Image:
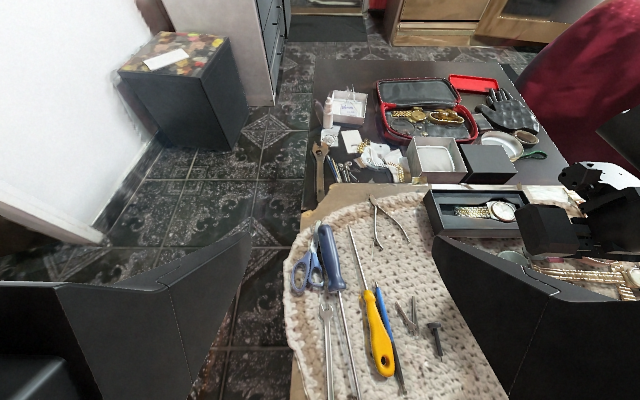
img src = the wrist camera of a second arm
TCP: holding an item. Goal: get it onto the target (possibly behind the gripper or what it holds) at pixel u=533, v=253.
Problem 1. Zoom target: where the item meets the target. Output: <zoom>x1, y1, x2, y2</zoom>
<zoom>500, 190, 600, 290</zoom>
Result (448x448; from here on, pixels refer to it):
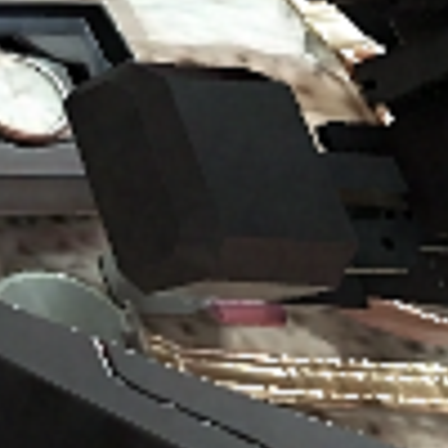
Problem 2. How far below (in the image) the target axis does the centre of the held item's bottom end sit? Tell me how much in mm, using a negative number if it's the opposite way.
6.4
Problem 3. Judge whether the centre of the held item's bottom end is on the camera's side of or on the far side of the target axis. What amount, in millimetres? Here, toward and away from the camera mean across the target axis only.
far side, 4.2 mm
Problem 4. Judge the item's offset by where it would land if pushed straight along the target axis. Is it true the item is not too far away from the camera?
No
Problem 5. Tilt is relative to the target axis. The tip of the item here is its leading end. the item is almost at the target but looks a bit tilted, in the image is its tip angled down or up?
its tip is angled down.
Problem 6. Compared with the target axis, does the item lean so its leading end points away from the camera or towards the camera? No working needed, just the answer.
towards
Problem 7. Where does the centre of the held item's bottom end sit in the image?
x=207, y=283
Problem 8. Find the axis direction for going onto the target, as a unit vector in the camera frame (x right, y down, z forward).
[0.02, 0.50, 0.87]
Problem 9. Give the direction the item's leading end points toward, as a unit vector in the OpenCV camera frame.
[-0.05, 0.83, 0.56]
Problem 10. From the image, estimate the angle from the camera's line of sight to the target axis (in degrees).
44°
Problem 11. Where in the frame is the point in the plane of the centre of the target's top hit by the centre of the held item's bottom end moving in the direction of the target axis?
x=172, y=295
